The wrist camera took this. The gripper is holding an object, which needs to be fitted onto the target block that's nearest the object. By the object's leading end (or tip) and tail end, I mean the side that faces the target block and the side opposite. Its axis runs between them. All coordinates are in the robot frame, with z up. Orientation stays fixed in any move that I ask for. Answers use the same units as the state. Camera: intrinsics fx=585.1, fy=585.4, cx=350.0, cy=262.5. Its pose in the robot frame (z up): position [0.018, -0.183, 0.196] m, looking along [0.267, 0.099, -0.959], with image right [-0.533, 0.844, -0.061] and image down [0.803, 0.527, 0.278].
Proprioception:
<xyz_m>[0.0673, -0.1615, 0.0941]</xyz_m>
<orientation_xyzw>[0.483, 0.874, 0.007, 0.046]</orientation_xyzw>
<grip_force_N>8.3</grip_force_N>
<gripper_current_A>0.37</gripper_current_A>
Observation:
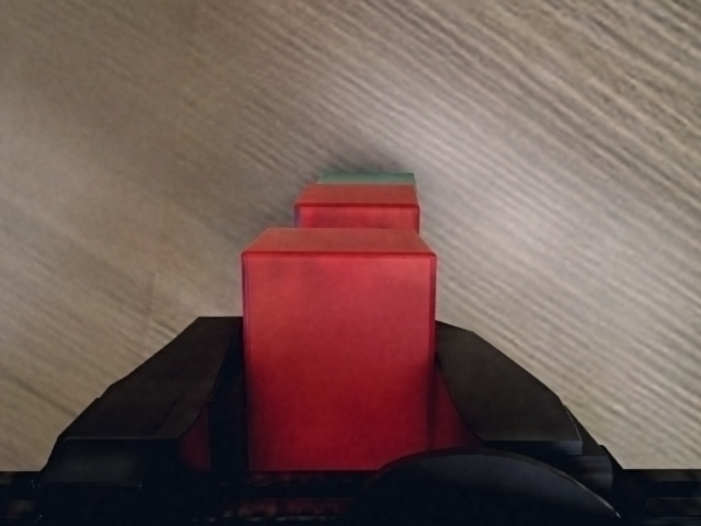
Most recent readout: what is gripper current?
0.37 A

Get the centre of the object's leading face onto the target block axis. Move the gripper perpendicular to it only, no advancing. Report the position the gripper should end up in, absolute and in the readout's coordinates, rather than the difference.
[0.0663, -0.1600, 0.0941]

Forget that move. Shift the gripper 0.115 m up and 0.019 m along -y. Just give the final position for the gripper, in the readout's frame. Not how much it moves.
[0.0673, -0.1805, 0.2091]
